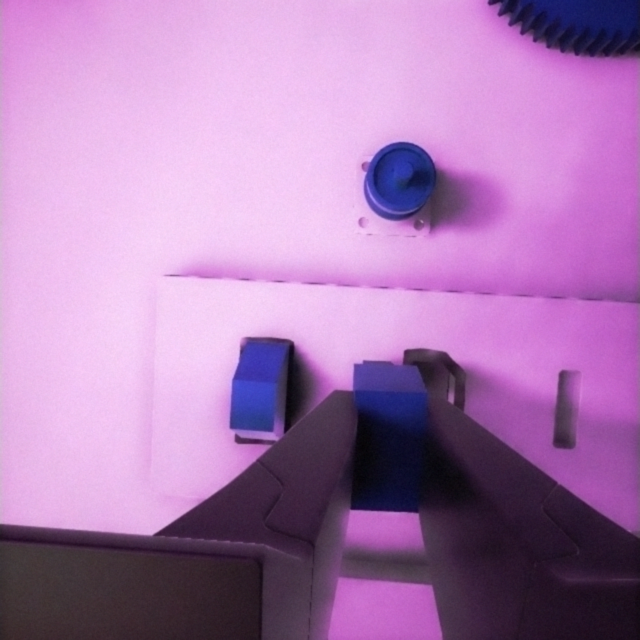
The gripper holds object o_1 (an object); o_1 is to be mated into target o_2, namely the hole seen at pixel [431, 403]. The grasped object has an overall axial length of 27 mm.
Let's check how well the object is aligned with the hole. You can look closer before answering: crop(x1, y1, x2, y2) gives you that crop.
crop(270, 280, 520, 530)
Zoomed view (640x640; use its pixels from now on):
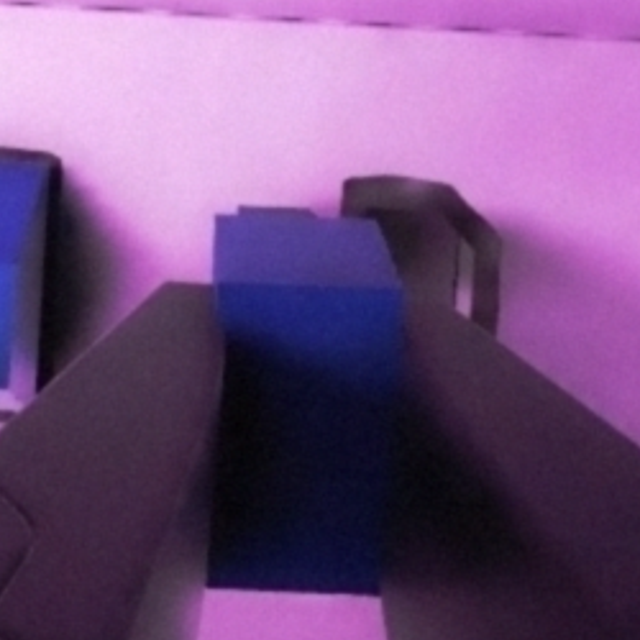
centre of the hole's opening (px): (414, 315)
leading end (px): (281, 306)
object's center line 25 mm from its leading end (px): (301, 431)
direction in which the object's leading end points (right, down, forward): [0.04, -0.20, 0.98]
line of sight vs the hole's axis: 14°
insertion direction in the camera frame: [0.06, -0.07, 1.00]
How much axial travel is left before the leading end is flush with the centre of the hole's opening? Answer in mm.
Unclear from nearly end-on: probably 5 to 20 mm. A look from the side would settle it.
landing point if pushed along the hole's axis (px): (278, 287)
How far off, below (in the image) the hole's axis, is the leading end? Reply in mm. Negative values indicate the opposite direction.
-2.2
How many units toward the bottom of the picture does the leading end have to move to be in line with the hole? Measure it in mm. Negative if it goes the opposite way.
2.2
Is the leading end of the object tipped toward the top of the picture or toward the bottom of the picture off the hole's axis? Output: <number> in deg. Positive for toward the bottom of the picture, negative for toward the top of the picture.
-7
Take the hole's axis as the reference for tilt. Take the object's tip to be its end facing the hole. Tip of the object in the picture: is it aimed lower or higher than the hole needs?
higher
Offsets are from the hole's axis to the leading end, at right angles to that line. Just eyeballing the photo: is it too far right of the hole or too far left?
It's too far left.
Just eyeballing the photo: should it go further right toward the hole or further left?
It should go further right.
